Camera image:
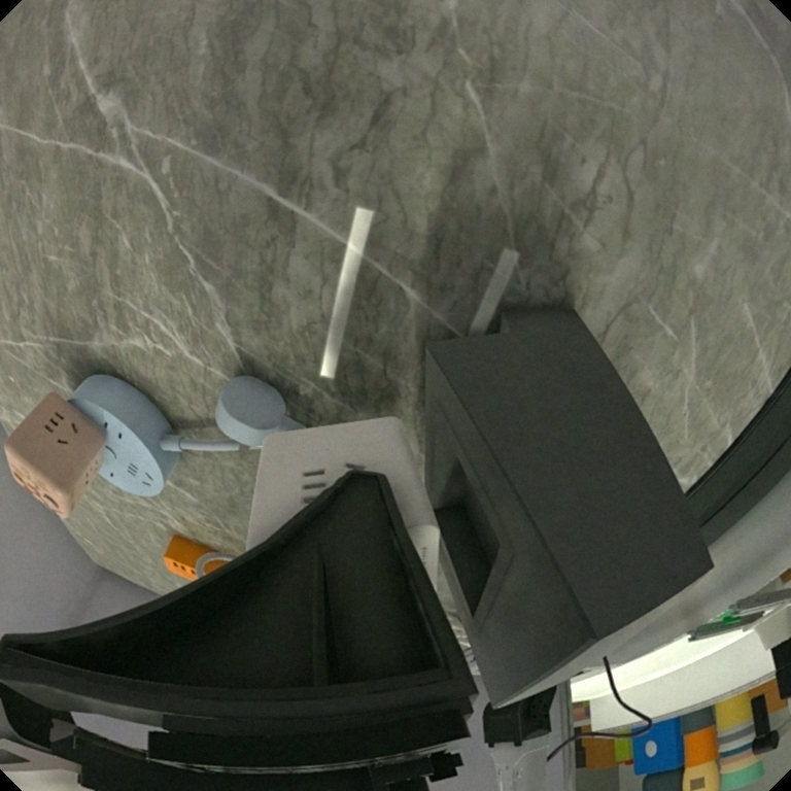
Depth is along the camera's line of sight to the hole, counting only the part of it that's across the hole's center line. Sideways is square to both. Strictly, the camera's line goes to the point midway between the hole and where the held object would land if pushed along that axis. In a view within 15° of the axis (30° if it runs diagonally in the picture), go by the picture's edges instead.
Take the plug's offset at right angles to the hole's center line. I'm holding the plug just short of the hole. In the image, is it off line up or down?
up
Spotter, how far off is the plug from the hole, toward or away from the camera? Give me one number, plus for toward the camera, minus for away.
-7.9 mm
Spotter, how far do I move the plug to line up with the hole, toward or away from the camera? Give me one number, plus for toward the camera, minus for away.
+7.9 mm
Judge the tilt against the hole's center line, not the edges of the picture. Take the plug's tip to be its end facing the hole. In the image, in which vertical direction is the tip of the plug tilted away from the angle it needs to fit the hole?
Down
